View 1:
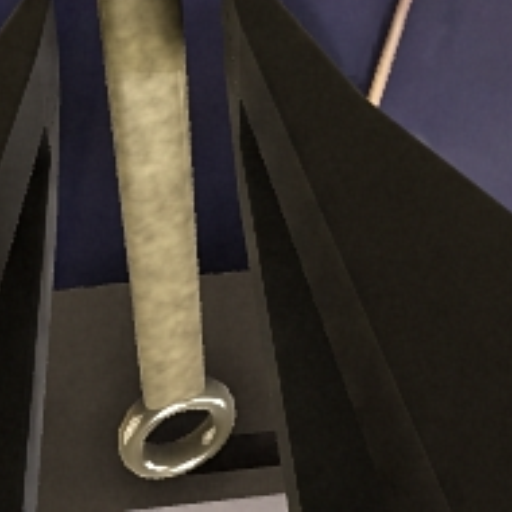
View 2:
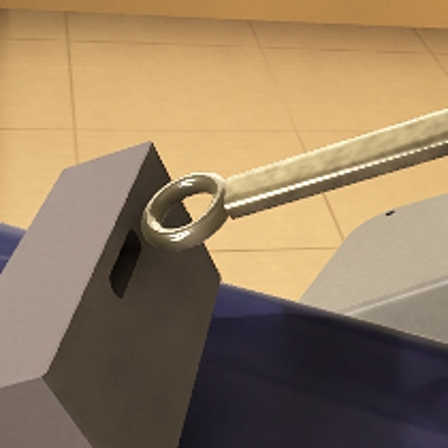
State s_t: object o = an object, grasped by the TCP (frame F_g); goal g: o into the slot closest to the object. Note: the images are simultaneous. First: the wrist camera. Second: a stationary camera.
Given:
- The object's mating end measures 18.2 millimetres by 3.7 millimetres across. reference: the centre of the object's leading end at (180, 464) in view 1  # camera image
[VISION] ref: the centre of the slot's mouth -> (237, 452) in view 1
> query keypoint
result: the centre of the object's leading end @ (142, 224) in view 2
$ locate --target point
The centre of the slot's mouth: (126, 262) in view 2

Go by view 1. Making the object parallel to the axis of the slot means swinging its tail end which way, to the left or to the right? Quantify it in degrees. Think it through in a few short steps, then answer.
Leading end at (180, 464)
50 mm back along its center line: (160, 233)
If it were straight, that would be at (154, 230)
The difference has a component of 5.8 px to the right
At about 7.43 px/mm, that's 5.8 / 7.43 = 0.8 mm
Its tail end leans asin(0.8 / 50) = 1° that way, so its leading end points to the left
Answer: 1 deg left
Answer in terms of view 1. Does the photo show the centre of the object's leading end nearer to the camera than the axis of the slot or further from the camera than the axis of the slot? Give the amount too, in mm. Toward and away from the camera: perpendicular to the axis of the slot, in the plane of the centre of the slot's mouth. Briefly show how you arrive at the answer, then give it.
View 1: leading end at (180, 464), slot at (237, 452)
View 2: leading end at (142, 224), slot at (126, 262)
Let g be the gap along the axis, d the offset away from view 1's camera, and s the offset to the right in view 1
s ≈ -9.0 mm
In view 1 it looks -1.0 mm out along the axis: 0.47 g + 0.88 d + 0.04 s = -1.0
In view 2 it looks 5.1 mm out along the axis: 0.91 g + 0.18 d - 0.37 s = 5.1
Solving: g = 2.3 mm, d = -2.0 mm
Answer: 2.0 mm nearer
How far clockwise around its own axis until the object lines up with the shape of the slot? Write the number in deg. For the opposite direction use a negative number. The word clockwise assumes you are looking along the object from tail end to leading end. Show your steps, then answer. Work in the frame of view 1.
Across its leading end, its midline runs from (149, 475) to (211, 452)
Matched to the slot, that would run from (148, 467) to (212, 461)
So it's rolled about 13° anticlockwise
Answer: 13
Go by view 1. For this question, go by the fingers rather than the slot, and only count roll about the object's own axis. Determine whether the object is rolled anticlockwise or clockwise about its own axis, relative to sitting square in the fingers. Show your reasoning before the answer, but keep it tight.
Across its leading end, its midline runs from (149, 475) to (211, 452)
Square in the fingers, that would run from (148, 467) to (212, 460)
So it's rolled about 13° anticlockwise
Answer: anticlockwise
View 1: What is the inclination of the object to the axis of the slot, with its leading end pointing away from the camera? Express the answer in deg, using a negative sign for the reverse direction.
1
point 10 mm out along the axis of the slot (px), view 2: (176, 247)
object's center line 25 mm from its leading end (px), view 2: (267, 185)
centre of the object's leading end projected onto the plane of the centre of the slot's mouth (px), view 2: (131, 227)
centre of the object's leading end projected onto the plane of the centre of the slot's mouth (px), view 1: (181, 473)
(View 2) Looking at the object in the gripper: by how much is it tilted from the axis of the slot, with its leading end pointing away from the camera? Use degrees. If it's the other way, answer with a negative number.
1
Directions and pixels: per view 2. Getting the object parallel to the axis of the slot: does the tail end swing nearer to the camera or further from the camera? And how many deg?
1 deg further
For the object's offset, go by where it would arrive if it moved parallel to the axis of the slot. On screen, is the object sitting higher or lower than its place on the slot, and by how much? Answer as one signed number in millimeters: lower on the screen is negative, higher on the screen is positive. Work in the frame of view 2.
+5.5 mm
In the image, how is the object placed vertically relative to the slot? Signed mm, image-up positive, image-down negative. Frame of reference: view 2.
+5.5 mm
